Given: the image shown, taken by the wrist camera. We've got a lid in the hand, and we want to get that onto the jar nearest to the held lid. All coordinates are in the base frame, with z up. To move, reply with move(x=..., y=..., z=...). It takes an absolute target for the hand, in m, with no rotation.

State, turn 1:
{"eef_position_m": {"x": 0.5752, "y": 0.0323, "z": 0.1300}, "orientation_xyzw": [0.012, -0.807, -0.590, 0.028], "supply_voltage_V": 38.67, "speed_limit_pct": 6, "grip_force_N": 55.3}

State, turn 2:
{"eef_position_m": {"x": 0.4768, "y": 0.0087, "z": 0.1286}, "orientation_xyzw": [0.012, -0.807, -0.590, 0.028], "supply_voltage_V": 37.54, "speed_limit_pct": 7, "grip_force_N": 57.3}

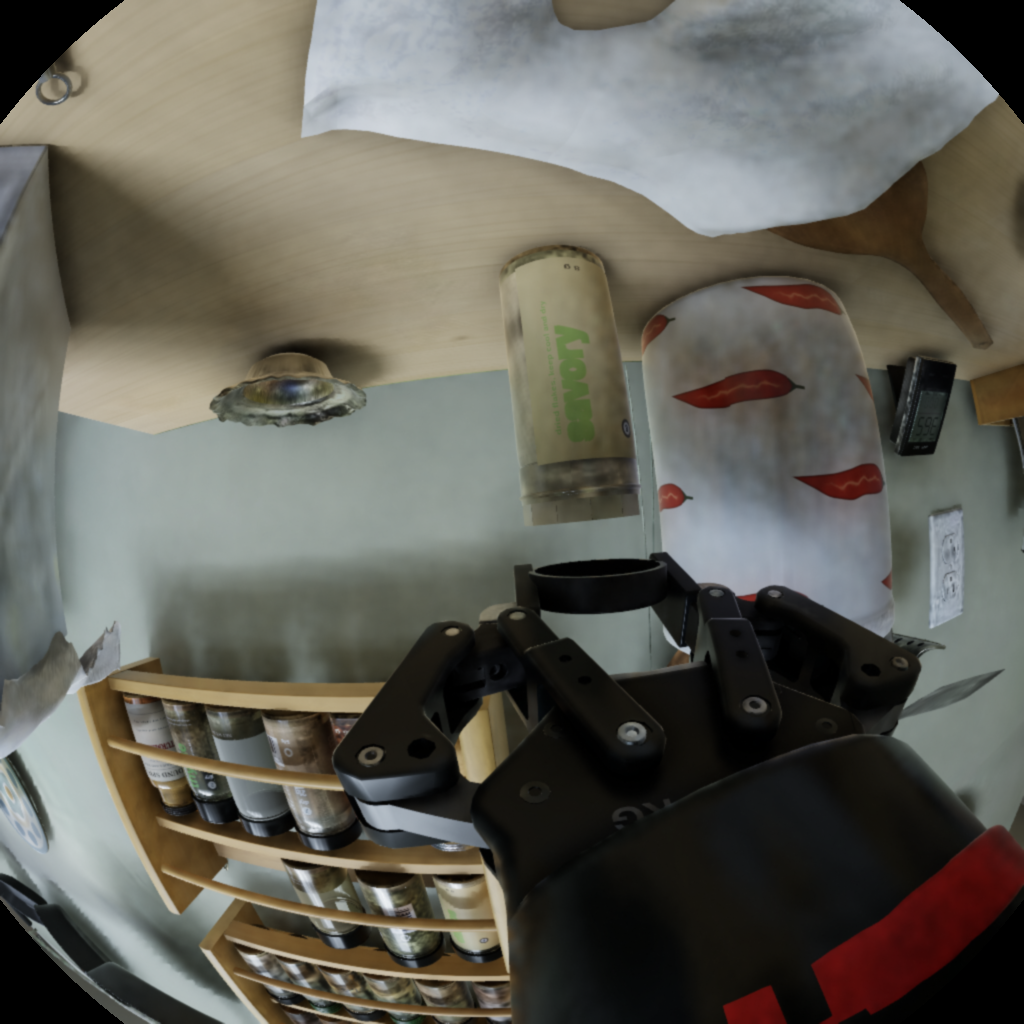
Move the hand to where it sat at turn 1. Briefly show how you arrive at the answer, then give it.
Now at {"x": 0.4768, "y": 0.0087, "z": 0.1286}
Move by {"x": 0.0984, "y": 0.0236, "z": 0.0014}
x: 0.4768 + 0.0984 = 0.5752
y: 0.0087 + 0.0236 = 0.0323
z: 0.1286 + 0.0014 = 0.1300
So: move(x=0.5752, y=0.0323, z=0.1300)
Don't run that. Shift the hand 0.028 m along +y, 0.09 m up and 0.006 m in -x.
move(x=0.4708, y=0.0367, z=0.2186)
